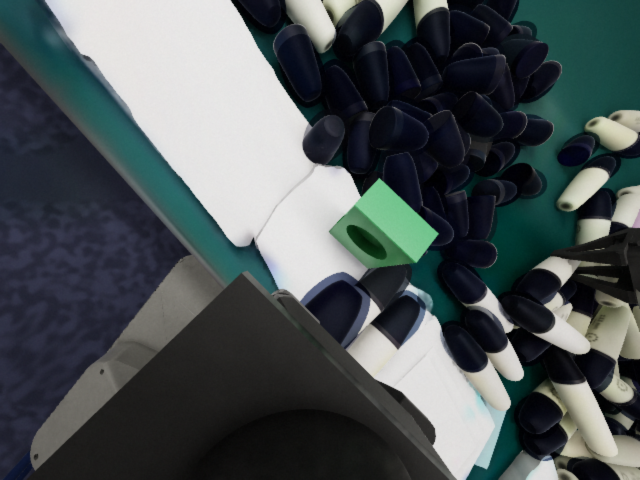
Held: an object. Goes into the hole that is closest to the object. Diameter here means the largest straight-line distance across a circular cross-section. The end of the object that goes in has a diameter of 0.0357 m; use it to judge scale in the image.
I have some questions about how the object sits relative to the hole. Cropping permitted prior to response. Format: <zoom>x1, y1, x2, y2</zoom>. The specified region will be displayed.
<zoom>270, 190, 450, 370</zoom>
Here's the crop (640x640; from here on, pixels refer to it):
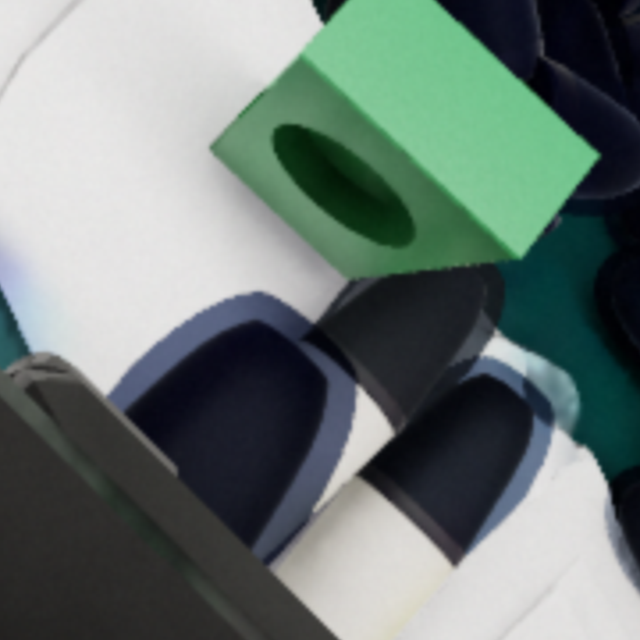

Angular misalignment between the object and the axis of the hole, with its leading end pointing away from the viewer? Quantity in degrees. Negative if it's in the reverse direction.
1

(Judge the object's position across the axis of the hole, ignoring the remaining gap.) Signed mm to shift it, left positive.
14 mm

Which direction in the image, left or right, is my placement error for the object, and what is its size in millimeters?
Right, 14 mm

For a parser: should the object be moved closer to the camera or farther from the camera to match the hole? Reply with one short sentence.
It should be moved farther from the camera.

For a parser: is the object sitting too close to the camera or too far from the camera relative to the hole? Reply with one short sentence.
It is too close to the camera.
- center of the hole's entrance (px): [340, 187]
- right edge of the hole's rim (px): [411, 244]
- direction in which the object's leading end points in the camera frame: [0.67, -0.70, 0.26]
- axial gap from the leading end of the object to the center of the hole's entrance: 35 mm
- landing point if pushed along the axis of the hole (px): [414, 202]
